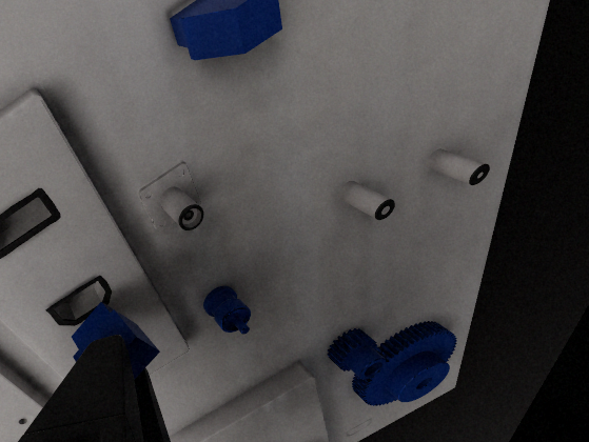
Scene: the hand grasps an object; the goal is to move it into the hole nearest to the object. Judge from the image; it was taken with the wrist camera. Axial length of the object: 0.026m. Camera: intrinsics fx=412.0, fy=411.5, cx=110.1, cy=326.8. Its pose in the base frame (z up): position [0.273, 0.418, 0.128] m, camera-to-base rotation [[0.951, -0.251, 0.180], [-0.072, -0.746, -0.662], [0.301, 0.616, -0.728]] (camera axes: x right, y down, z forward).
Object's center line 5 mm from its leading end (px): (99, 331)

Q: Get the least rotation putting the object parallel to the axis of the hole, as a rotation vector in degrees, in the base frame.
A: [3, -7, 0]

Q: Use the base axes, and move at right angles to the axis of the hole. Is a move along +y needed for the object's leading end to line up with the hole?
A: Yes
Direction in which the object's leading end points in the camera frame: [-0.41, -0.55, 0.73]
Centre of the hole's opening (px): (82, 304)

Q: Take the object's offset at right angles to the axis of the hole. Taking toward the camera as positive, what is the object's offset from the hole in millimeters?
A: -5.5 mm
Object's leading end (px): (93, 324)
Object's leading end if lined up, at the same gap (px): (86, 314)
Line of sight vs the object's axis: 41°

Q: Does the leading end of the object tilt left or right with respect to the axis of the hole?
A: Left
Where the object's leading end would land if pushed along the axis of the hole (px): (89, 314)

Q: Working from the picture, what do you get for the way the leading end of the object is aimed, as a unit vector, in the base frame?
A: [-0.12, -0.05, -0.99]
